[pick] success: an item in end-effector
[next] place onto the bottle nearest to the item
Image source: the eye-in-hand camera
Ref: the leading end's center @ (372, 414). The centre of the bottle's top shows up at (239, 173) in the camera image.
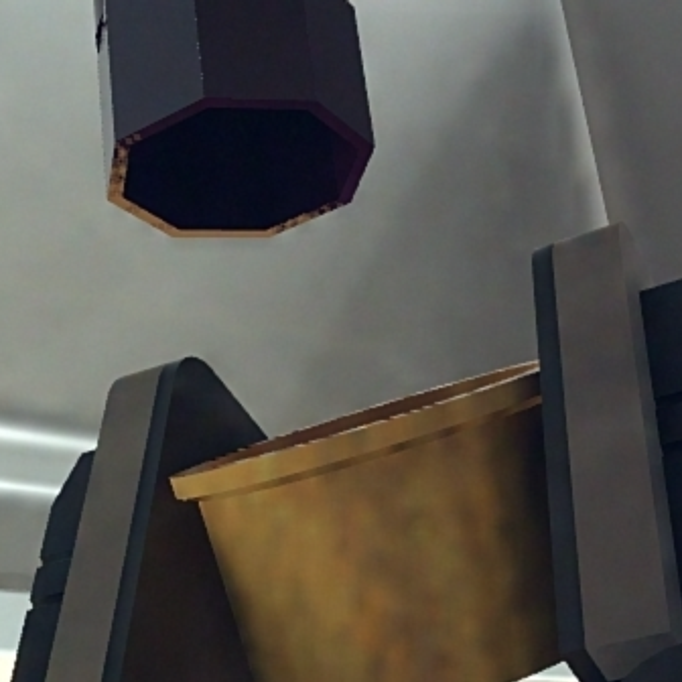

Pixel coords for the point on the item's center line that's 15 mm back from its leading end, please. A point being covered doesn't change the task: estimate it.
(428, 597)

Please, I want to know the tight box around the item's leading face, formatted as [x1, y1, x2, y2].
[169, 352, 578, 477]

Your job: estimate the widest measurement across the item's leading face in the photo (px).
427 px

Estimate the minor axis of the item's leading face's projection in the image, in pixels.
18 px

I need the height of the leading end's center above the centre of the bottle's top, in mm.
31.3 mm

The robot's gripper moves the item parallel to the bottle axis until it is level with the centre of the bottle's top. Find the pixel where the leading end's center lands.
(327, 79)

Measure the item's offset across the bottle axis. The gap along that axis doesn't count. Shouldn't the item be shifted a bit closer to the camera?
No

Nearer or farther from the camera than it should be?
nearer

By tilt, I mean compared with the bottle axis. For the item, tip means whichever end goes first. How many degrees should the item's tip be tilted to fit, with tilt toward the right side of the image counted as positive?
10°

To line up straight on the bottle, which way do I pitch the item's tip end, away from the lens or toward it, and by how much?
Away from the lens, 23°
